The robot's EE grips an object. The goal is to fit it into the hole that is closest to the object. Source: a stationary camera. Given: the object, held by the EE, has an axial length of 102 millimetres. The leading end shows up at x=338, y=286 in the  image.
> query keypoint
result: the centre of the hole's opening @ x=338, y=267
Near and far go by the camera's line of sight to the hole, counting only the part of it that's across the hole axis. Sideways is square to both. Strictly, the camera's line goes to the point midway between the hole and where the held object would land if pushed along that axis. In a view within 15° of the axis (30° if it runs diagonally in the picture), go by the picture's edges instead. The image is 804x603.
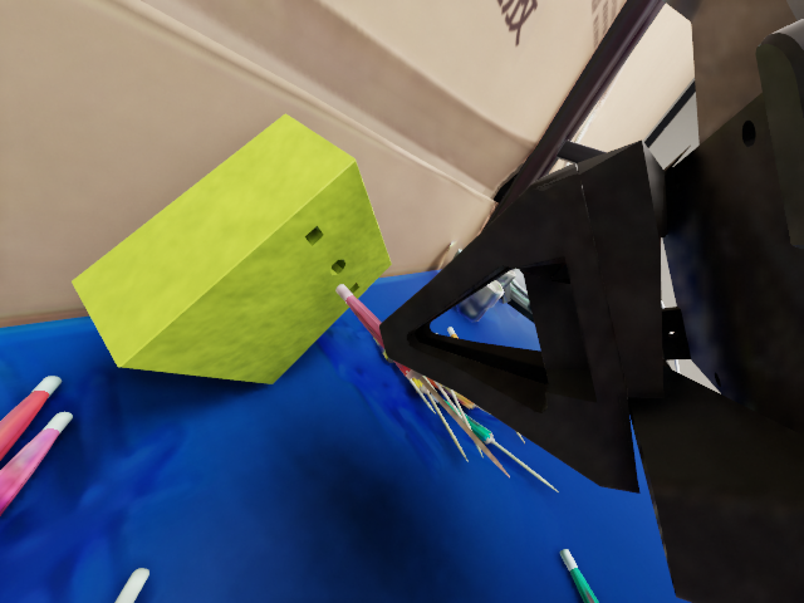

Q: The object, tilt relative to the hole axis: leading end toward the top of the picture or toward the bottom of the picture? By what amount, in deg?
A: Up, 5°

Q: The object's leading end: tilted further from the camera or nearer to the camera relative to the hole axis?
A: Nearer

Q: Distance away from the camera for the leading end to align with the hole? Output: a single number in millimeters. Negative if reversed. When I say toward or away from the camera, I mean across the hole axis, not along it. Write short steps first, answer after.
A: Leading end at x=338, y=286, hole at x=338, y=267
Gap along the axis ≈ 10.2 mm
Pushed straight in, it lands at x=325, y=274
Its miss has a component of 4.4 px nearer to the camera
Scale that way ≈ 1.2 px/mm
Offset = 4.4 / 1.2 = 3.7 mm
So: 3.7
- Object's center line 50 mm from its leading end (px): x=411, y=367
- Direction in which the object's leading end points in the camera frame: [-0.67, -0.68, 0.29]
